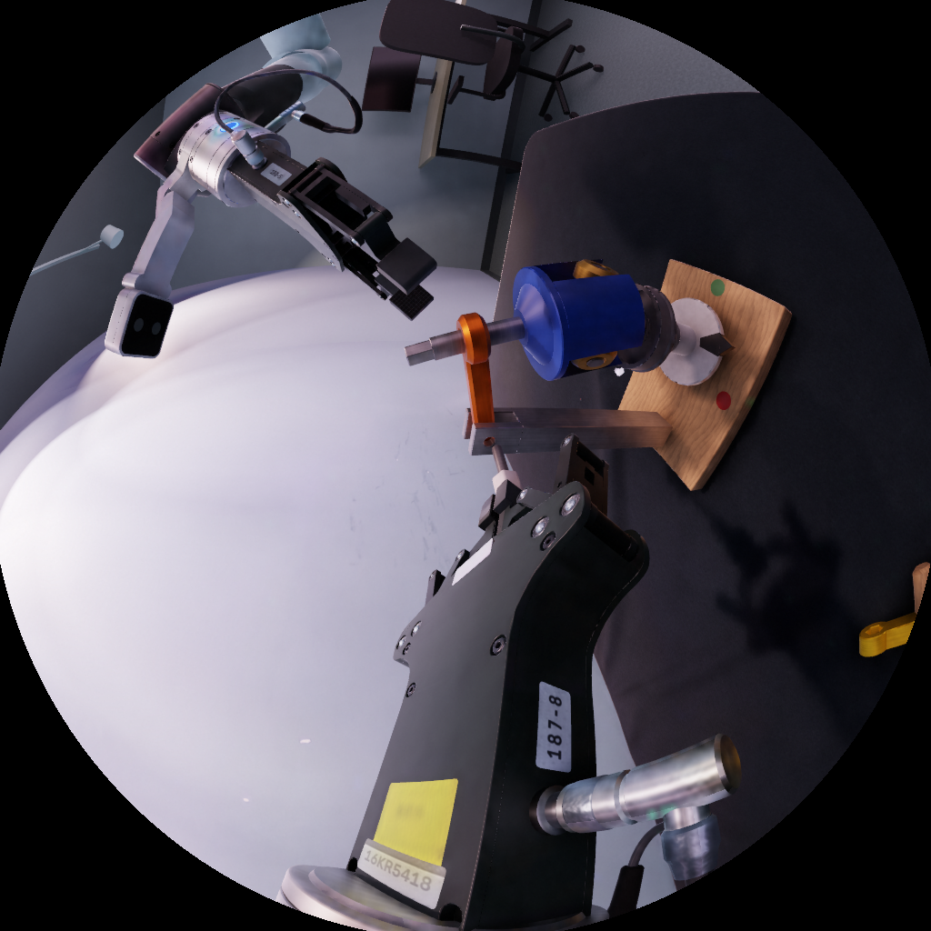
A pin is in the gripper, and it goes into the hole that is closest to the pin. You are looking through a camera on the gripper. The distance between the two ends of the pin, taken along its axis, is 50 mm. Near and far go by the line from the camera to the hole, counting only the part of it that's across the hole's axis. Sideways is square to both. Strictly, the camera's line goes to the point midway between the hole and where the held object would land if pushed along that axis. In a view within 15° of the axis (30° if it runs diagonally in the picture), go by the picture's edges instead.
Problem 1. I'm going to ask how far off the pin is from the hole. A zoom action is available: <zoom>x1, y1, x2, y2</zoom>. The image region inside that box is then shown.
<zoom>460, 410, 560, 510</zoom>
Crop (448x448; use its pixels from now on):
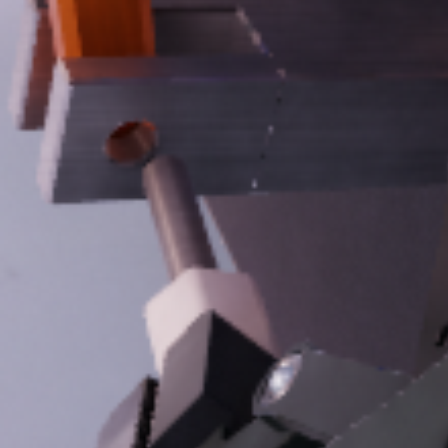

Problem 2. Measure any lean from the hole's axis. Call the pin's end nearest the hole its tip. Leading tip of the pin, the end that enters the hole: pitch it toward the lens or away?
Toward the lens

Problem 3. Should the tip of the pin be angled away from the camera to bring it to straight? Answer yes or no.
no

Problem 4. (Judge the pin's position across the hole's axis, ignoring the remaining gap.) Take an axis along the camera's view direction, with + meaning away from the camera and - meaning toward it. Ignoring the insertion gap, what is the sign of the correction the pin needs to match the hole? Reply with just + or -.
-

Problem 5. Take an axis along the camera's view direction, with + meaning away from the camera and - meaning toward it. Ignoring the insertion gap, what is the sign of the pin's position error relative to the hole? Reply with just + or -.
+

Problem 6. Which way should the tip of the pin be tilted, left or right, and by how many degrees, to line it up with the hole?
Left, 6 degrees

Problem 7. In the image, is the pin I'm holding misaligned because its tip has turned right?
Yes
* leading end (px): [163, 171]
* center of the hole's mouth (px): [130, 143]
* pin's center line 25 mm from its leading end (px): [199, 293]
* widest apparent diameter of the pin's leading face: 47 px
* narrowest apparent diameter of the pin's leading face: 38 px
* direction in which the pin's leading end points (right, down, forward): [-0.09, -0.60, 0.79]
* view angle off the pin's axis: 36°
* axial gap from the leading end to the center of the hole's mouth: 4.2 mm
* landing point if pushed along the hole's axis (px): [154, 151]
